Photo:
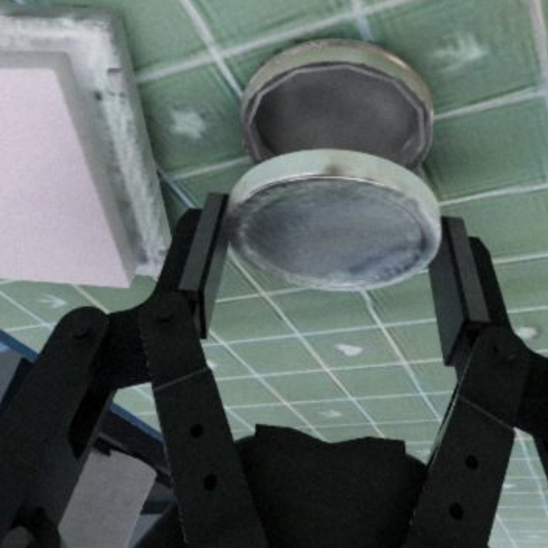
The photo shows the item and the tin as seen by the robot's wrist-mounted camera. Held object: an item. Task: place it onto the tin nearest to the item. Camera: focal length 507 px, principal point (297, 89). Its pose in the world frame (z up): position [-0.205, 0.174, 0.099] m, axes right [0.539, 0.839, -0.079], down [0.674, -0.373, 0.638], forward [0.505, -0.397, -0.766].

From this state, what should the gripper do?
Swing the item's back end 3 degrees closer to the camera, pivoting on its leading end. Move the item 15.1 mm closer to the camera. Then guide it straight on.
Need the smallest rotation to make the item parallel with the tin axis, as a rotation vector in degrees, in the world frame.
[-2, -2, 0]
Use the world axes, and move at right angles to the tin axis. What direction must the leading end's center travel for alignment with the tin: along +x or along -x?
-x
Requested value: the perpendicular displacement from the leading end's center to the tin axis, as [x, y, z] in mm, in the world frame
[-12.9, 7.9, 0.0]
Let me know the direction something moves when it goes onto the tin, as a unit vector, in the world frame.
[0.00, 0.00, -1.00]
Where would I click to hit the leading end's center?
(332, 216)
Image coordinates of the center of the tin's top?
(334, 137)
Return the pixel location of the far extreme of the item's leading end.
(330, 268)
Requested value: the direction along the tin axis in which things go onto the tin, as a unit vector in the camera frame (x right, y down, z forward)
[0.08, -0.64, 0.77]
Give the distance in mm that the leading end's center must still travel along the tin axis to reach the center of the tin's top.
21.1 mm
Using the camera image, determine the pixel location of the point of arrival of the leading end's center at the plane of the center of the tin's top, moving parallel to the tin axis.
(333, 167)
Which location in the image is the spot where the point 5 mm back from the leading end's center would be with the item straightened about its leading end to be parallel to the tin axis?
(331, 230)
